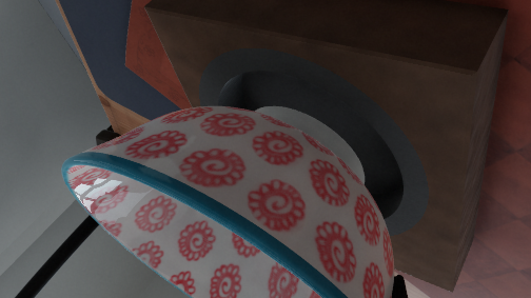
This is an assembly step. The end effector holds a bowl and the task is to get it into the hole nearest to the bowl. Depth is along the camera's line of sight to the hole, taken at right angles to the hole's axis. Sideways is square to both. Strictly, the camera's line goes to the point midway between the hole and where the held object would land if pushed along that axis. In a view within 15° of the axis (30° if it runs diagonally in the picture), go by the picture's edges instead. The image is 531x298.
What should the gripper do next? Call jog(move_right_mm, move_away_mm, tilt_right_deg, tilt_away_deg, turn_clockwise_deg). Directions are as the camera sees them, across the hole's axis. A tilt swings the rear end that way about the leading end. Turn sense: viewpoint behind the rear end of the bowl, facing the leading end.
jog(0.4, 9.1, -1, -3, 0)
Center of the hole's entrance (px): [305, 155]
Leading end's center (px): [306, 152]
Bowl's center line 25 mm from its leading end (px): [271, 203]
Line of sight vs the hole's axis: 59°
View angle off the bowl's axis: 61°
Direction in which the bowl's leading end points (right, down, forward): [0.48, -0.73, 0.48]
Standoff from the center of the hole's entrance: 4.2 mm
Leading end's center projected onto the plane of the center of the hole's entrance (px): [311, 145]
